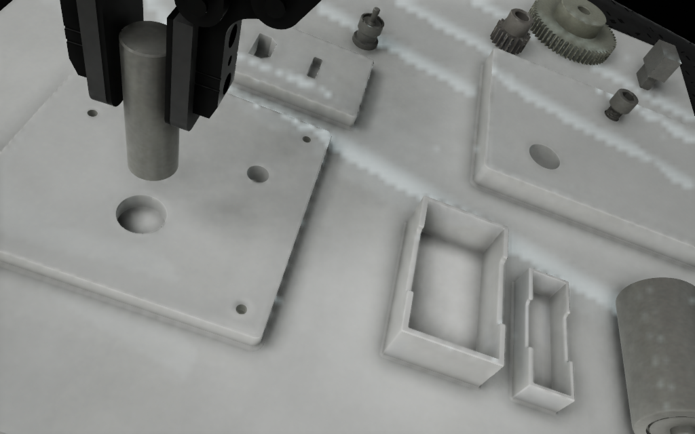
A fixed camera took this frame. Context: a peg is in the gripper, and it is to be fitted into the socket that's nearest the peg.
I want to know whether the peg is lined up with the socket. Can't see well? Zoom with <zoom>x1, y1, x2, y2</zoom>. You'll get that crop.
<zoom>0, 30, 280, 310</zoom>
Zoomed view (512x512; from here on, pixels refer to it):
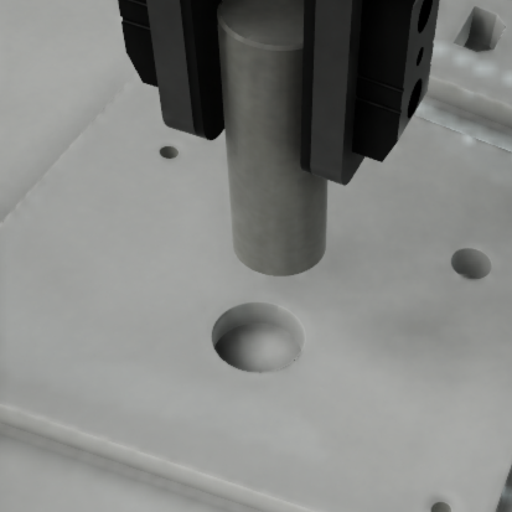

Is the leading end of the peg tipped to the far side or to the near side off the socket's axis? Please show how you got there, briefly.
If it were straight, the peg would be seen about 41° from end-on
It's seen about 43° from end-on
Its rear end leans 43 - 41 = 2° to the far side, so its leading end points to the near side
Answer: near side

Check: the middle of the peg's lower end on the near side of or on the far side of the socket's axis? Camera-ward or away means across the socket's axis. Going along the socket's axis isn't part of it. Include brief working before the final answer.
Leading end at [280, 245], socket at [259, 336]
Gap along the axis ≈ 25.5 mm
Pushed straight in, it lands at [274, 329]
Its miss has a component of 7.6 px to the far side
Scale that way ≈ 4.02 px/mm
Offset = 7.6 / 4.02 = 1.9 mm
Answer: far side

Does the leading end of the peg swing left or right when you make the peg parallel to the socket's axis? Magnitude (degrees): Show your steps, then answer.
Leading end at [280, 245]
30 mm back along its center line: [277, 116]
If it were straight, that would be at [287, 122]
The difference has a component of 10.5 px left
At about 6.56 px/mm, that's 10.5 / 6.56 = 1.6 mm
Its rear end leans asin(1.6 / 30) = 3° that way, so its leading end points right
Answer: 3° left

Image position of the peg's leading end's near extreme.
[278, 278]

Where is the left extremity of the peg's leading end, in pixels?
[232, 243]

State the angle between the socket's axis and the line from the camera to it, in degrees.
37

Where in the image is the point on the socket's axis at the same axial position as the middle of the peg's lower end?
[262, 251]
